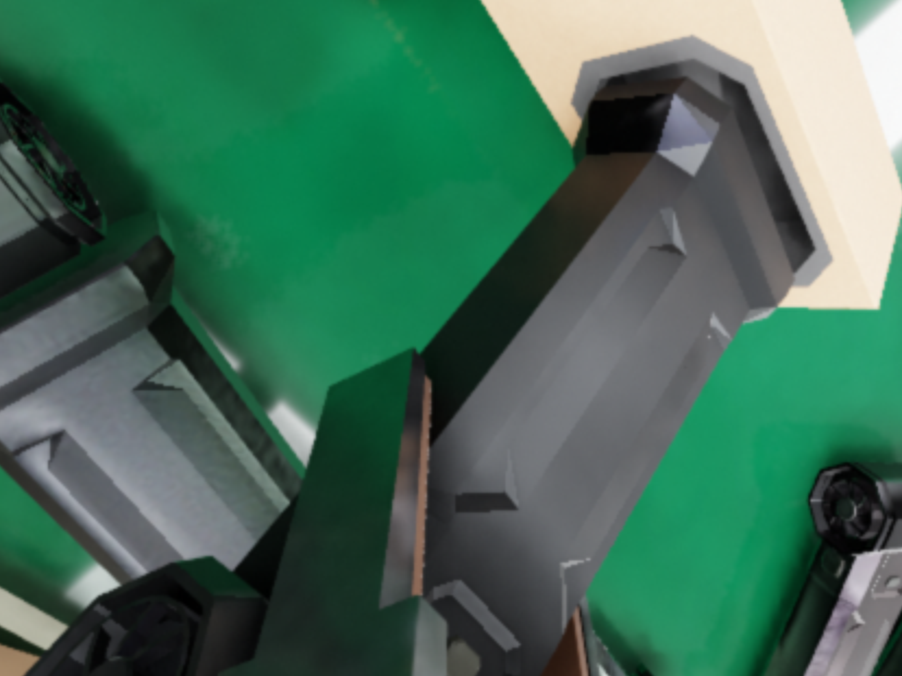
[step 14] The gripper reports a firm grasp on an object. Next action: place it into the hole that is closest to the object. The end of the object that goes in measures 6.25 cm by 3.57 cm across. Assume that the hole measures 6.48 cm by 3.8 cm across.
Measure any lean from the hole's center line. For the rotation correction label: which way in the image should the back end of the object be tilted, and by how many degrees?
Right, 8°
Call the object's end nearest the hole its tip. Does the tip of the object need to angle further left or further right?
Further left
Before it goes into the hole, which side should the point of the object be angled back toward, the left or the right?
It should be angled back toward the left.
